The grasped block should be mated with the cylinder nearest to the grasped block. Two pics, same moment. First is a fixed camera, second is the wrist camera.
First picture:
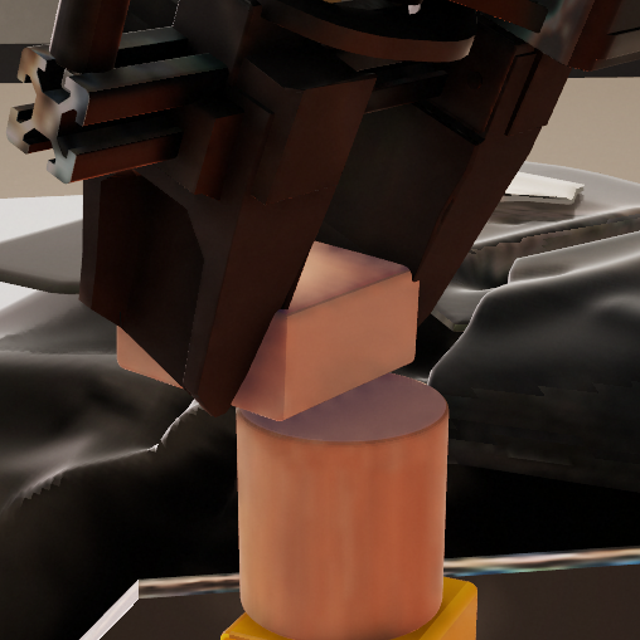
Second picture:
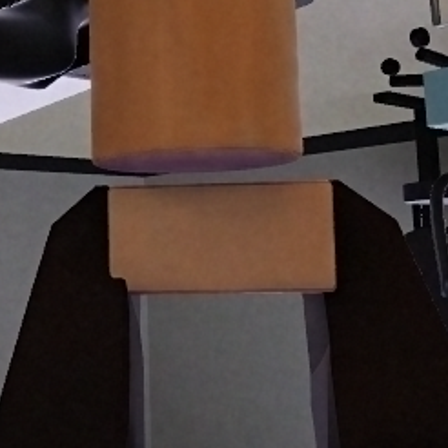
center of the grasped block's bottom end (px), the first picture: (267, 365)
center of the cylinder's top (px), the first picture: (342, 402)
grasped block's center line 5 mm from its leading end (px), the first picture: (268, 331)
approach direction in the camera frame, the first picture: [-0.01, 0.92, 0.38]
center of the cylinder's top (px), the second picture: (196, 163)
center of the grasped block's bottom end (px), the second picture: (218, 194)
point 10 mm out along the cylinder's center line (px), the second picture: (199, 235)
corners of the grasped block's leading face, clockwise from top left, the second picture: (106, 185), (332, 178), (309, 202), (131, 206)
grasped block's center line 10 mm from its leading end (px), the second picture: (220, 261)
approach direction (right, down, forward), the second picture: [-0.02, -0.99, 0.13]
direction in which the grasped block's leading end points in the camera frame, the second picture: [-0.01, -0.99, 0.17]
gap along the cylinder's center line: 3.7 mm
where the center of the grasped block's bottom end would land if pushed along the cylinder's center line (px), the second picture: (217, 170)
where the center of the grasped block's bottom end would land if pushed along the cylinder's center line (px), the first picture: (267, 391)

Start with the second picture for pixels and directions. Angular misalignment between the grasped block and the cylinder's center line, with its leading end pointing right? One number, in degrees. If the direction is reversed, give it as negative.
0

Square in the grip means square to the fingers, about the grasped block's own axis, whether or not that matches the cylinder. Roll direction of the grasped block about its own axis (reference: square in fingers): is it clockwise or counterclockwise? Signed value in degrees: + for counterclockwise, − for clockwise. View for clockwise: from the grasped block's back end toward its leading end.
2

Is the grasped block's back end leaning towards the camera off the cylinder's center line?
yes

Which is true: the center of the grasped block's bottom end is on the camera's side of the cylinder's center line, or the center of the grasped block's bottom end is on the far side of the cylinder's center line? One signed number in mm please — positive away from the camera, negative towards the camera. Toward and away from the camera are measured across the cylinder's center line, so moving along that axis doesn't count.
10.8

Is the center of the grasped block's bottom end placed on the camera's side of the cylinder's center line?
no

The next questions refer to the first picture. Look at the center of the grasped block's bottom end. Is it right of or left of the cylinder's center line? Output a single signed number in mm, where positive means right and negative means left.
-10.3
